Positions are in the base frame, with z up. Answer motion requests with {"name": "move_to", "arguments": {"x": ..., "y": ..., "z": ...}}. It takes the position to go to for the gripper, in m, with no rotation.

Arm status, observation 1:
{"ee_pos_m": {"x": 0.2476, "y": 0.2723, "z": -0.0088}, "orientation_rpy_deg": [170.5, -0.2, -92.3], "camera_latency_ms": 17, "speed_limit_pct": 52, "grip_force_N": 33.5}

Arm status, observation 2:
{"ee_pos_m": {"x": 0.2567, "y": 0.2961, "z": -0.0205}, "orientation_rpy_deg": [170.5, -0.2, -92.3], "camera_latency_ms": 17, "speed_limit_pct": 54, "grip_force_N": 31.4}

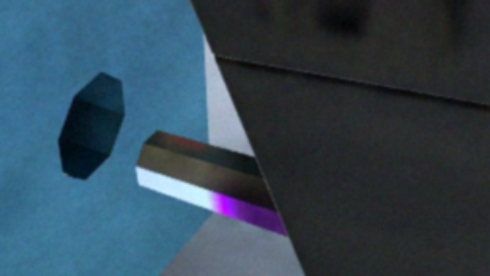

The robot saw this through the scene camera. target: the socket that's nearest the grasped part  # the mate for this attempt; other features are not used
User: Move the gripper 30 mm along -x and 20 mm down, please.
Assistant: {"name": "move_to", "arguments": {"x": 0.2267, "y": 0.2961, "z": -0.0405}}
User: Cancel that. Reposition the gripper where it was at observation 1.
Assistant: {"name": "move_to", "arguments": {"x": 0.2476, "y": 0.2723, "z": -0.0088}}
